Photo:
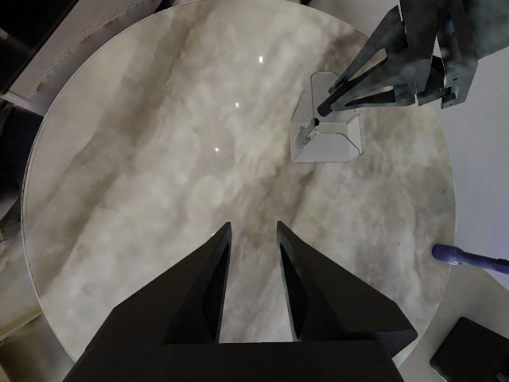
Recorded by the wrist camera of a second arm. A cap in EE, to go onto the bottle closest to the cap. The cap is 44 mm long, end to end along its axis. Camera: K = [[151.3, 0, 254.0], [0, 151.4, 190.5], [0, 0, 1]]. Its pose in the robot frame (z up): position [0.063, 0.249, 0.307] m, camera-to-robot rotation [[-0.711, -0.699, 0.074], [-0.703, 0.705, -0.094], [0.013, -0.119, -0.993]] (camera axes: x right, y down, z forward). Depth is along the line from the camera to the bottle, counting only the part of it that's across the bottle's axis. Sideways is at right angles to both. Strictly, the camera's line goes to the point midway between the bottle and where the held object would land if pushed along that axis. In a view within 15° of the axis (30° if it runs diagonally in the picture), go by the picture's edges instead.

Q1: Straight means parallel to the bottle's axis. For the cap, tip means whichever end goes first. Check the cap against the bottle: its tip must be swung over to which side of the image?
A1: Right
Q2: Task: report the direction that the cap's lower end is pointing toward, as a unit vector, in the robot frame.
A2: [0.19, 0.22, -0.96]
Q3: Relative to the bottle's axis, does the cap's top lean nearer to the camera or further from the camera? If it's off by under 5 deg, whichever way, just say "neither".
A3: further
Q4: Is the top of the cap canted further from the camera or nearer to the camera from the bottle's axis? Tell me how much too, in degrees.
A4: 11.1 deg further
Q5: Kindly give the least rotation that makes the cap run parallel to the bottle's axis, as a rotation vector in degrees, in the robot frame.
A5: [-13, 11, 0]
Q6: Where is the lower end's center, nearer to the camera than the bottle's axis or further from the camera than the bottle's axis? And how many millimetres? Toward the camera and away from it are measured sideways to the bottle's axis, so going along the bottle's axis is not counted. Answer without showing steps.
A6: 3.3 mm further
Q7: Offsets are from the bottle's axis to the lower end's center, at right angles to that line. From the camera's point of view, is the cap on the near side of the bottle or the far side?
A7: The far side.
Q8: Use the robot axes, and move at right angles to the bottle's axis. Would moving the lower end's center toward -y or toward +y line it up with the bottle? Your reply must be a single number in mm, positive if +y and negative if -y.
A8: 3.3
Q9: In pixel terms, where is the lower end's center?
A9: (323, 110)
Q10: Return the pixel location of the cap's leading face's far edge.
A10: (325, 106)
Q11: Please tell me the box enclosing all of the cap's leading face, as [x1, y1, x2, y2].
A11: [317, 104, 328, 117]
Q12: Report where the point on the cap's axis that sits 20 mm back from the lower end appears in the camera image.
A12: (333, 101)
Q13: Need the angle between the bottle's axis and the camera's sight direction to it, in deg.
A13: 37.0
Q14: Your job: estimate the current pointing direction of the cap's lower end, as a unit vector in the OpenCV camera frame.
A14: [-0.30, 0.14, 0.94]
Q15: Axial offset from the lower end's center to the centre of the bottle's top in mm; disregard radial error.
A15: 24.6 mm
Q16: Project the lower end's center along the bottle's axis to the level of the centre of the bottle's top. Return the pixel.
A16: (316, 120)
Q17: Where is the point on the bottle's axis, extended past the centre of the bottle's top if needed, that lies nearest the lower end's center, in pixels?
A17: (321, 112)
